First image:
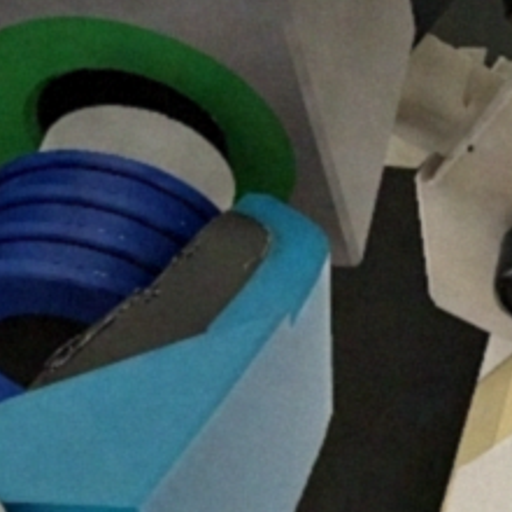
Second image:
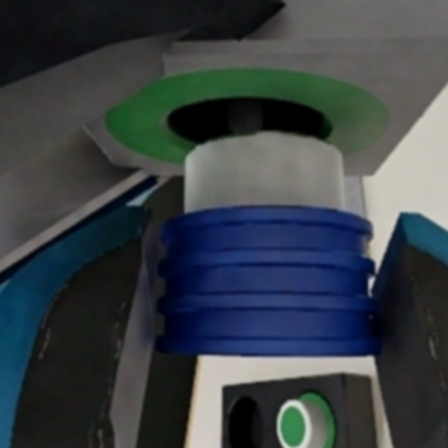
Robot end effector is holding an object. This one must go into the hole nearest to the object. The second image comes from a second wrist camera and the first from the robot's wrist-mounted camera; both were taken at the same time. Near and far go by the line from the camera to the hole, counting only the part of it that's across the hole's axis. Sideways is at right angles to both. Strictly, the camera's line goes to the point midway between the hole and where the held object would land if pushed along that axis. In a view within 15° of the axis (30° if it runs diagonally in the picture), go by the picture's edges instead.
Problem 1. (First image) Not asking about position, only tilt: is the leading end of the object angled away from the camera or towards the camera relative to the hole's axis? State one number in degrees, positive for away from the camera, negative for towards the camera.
1
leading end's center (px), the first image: [141, 168]
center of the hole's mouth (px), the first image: [129, 142]
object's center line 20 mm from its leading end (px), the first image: [105, 260]
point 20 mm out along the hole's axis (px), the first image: [91, 231]
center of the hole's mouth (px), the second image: [243, 131]
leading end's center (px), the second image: [262, 157]
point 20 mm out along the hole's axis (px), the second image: [243, 224]
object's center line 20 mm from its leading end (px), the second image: [264, 253]
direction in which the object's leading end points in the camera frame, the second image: [0.01, -0.97, 0.25]
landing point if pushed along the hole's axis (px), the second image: [262, 131]
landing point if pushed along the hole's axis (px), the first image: [151, 144]
